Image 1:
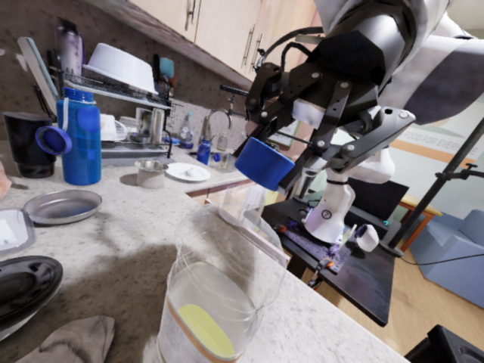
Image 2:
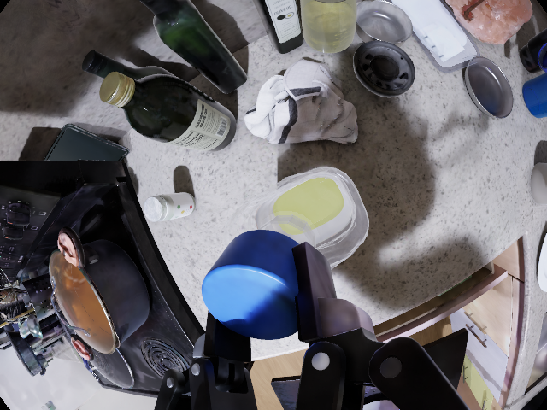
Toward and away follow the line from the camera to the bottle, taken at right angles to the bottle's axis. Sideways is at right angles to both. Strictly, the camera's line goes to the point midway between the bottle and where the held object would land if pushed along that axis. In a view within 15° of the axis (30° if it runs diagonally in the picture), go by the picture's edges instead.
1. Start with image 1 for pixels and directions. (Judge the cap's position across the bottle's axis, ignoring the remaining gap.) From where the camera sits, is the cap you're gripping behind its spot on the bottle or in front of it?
In front

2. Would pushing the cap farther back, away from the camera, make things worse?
No

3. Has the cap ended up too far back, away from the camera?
No

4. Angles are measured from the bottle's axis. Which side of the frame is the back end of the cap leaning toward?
Right

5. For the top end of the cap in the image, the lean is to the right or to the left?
right

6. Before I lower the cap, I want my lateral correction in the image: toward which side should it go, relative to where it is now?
The left.

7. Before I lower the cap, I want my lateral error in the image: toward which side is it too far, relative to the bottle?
The right.

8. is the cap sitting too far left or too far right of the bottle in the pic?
too far right

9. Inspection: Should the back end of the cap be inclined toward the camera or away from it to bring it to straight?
The back end should be inclined 8° toward the camera.

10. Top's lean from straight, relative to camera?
8° away from the camera.
